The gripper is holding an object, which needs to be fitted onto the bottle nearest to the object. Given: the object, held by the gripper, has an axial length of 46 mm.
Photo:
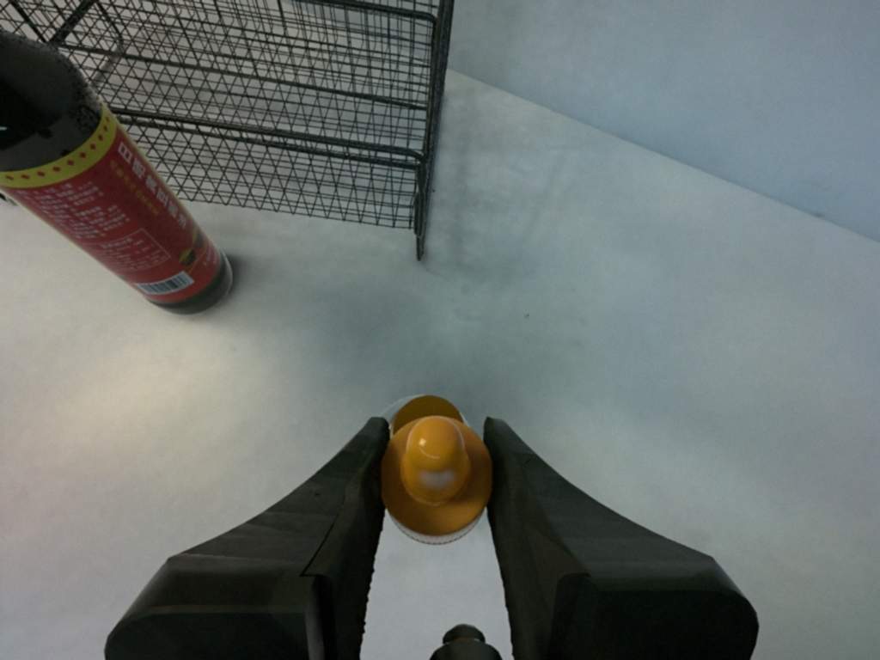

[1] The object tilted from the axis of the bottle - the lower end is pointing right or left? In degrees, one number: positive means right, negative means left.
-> 4
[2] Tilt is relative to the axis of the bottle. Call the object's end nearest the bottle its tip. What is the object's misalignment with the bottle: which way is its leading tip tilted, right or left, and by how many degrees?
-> Right, 4 degrees
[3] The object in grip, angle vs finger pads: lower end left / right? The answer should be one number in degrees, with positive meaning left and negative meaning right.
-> -1
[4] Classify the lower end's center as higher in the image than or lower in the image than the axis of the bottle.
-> lower
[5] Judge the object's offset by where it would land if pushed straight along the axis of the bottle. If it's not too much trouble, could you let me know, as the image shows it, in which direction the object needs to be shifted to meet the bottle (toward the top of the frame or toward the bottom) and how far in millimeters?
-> Toward the top of the frame, 17.8 mm
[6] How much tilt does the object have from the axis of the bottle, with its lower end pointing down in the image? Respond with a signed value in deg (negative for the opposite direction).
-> 11
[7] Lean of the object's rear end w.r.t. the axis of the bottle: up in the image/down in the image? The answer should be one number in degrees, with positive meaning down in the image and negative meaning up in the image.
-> -11
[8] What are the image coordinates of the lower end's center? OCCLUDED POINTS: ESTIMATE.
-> (435, 486)
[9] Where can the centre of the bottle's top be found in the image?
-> (429, 431)
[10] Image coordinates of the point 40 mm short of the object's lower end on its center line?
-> (435, 446)
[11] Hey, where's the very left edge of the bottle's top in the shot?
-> (392, 430)
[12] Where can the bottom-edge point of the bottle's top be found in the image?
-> (428, 469)
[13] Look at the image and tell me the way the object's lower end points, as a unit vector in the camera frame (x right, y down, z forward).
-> [-0.01, 0.55, 0.83]
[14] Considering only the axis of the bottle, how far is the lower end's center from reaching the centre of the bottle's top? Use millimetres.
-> Can't tell exactly from nearly end-on: about 2 to 16 mm. A side view would help.
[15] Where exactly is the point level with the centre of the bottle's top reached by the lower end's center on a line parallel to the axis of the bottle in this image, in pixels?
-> (432, 486)
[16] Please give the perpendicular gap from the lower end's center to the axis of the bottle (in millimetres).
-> 17.8 mm
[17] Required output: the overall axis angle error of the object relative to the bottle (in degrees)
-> 12°
